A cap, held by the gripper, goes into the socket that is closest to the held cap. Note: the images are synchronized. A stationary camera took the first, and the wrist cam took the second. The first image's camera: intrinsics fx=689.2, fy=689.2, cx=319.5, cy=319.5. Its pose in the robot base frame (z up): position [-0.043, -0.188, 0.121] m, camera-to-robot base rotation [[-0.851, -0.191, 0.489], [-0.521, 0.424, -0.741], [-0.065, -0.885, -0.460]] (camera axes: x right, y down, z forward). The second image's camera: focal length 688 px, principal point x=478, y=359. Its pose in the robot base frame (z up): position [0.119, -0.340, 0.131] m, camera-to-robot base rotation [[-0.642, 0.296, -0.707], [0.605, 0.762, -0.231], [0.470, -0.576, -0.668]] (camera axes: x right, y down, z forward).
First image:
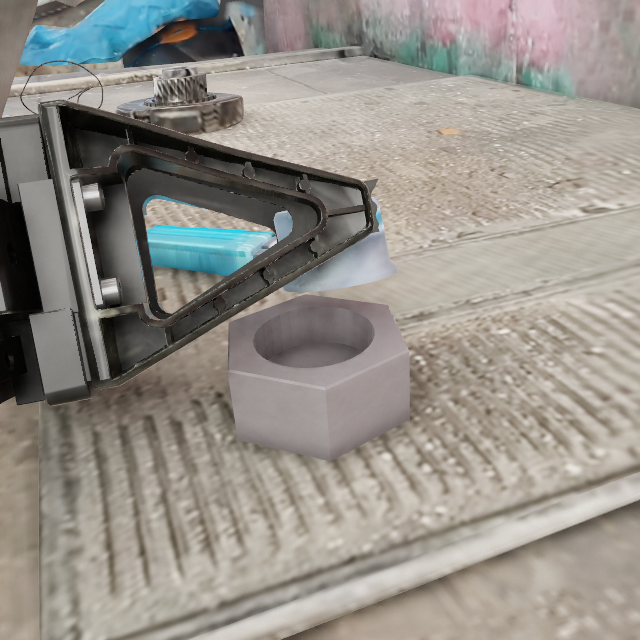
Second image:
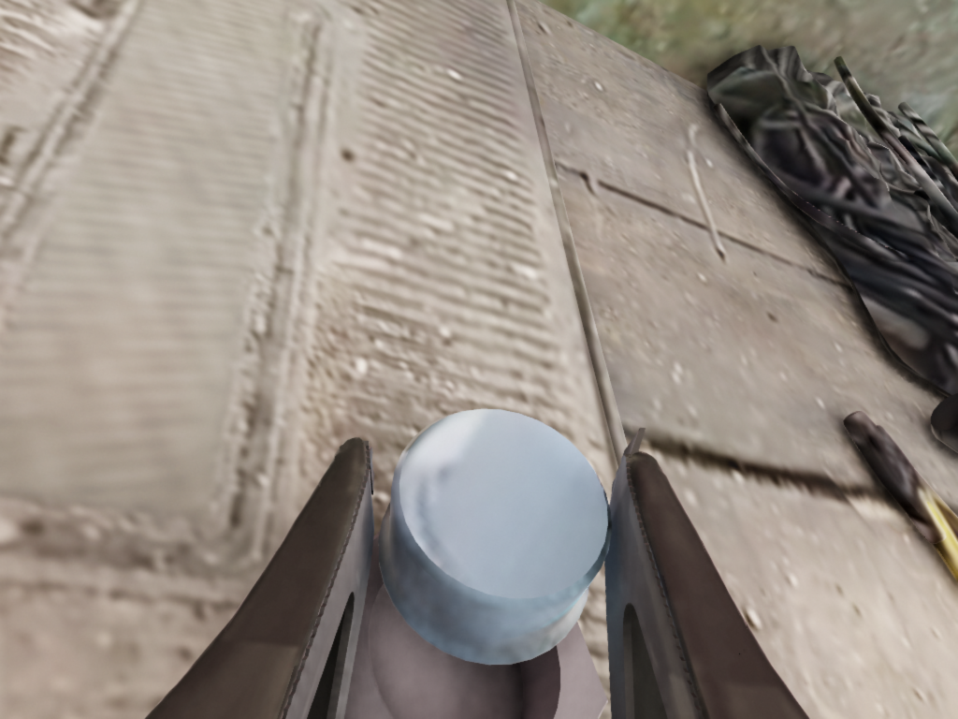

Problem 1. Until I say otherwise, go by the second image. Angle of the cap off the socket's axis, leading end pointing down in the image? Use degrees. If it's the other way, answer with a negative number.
10

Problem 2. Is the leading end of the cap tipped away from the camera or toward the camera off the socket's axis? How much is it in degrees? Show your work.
Leading end at x=484, y=555
20 mm back along its center line: x=512, y=495
If it were straight, that would be at x=552, y=499
The difference has a component of 25.6 px toward the camera
At about 5.3 px/mm, that's 25.6 / 5.3 = 4.8 mm
Its back end leans asin(4.8 / 20) = 14° that way, so its leading end points away from the camera
Final answer: Away, 14 degrees
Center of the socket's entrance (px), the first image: x=313, y=334
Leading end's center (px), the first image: x=340, y=279
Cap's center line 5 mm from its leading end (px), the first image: x=337, y=262
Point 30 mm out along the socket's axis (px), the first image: x=305, y=235
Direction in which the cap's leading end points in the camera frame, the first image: [0.16, 0.97, 0.19]
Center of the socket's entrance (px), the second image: x=469, y=649
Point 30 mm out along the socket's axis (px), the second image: x=571, y=584
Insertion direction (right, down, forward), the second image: [-0.47, 0.58, 0.67]
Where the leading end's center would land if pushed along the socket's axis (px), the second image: x=447, y=585
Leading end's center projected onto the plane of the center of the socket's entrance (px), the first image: x=343, y=321

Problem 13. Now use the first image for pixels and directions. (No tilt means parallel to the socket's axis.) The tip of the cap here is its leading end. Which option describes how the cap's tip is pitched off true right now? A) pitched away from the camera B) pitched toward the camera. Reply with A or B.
B
